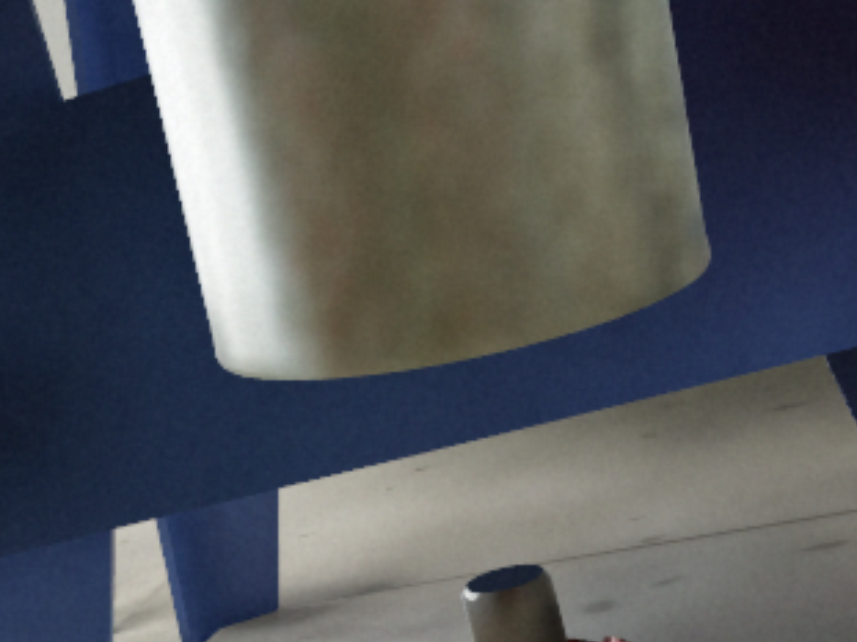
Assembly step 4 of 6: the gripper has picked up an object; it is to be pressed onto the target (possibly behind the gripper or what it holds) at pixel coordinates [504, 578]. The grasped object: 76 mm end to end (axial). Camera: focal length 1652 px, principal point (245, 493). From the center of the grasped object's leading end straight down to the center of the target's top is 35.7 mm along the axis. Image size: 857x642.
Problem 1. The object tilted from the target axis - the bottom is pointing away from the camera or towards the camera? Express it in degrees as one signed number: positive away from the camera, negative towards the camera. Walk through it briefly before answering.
If it were straight, the object would be seen about 83° from end-on
It's seen about 79° from end-on
Its tail end leans 83 - 79 = 4° towards the camera, so its bottom points away from the camera
Answer: 4
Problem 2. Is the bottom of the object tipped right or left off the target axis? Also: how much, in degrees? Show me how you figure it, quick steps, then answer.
Bottom at (457, 304)
30 mm back along its center line: (407, 51)
If it were straight, that would be at (394, 55)
The difference has a component of 13.2 px right
At about 8.77 px/mm, that's 13.2 / 8.77 = 1.5 mm
Its tail end leans asin(1.5 / 30) = 3° that way, so its bottom points left
Answer: left, 3°
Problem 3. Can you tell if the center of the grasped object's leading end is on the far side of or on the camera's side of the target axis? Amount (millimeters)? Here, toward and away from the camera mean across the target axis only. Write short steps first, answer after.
Bottom at (457, 304), target at (504, 578)
Gap along the axis ≈ 35.7 mm
Pushed straight on, it lands at (527, 582)
Its miss has a component of 9.8 px towards the camera
Scale that way ≈ 2.29 px/mm
Offset = 9.8 / 2.29 = 4.3 mm
Answer: camera's side, 4.3 mm
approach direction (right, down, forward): [0.27, 0.94, 0.20]
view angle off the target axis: 74°
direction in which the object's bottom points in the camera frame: [0.23, 0.93, 0.28]
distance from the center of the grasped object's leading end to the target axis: 5.1 mm
